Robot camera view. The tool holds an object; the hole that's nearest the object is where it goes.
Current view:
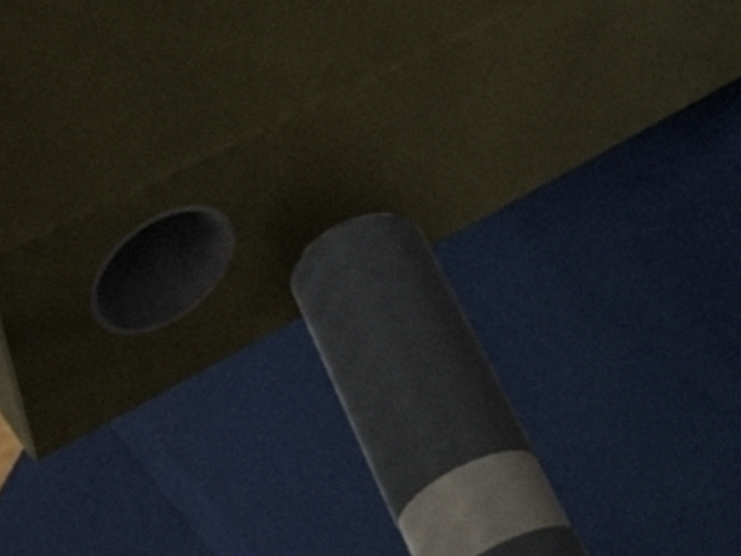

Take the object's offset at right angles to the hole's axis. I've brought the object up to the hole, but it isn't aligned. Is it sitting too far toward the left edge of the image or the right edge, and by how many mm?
The right edge, 10 mm

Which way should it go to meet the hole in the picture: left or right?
Left

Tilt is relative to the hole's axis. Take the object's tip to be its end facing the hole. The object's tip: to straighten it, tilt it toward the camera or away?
Away, by 2°.

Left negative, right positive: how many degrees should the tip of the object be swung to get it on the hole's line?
-15°
